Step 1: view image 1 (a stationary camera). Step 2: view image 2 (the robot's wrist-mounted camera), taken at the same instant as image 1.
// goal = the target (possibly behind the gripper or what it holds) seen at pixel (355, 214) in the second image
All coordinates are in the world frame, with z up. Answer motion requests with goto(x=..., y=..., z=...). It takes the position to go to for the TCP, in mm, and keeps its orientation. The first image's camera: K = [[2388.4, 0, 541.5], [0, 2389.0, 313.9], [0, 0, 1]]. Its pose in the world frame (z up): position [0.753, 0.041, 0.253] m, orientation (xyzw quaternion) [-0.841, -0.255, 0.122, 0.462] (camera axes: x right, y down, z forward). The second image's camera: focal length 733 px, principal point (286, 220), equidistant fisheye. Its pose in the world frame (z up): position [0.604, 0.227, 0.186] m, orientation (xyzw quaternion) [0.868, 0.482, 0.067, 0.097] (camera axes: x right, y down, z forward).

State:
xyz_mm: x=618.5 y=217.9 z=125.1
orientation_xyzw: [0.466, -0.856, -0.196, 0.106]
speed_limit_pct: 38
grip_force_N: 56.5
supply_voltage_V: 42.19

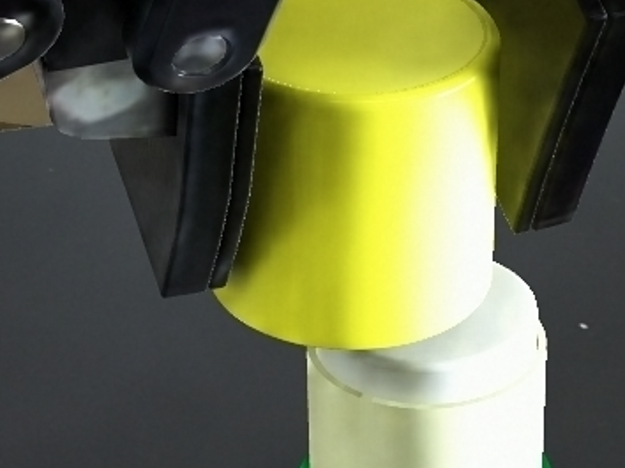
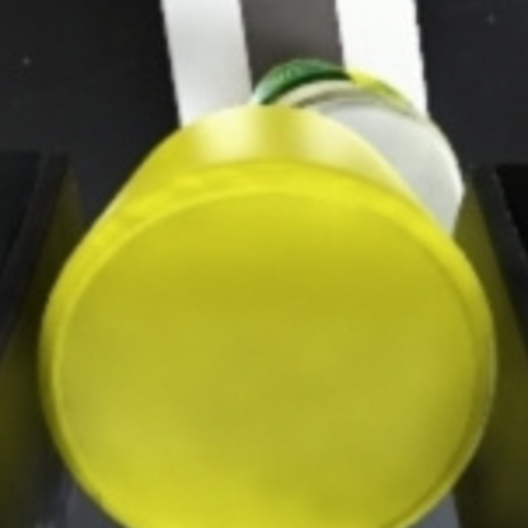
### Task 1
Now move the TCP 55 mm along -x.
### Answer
goto(x=563.5, y=217.9, z=125.1)
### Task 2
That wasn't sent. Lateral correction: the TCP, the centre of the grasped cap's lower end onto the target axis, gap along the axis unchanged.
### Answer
goto(x=621.7, y=227.6, z=125.1)
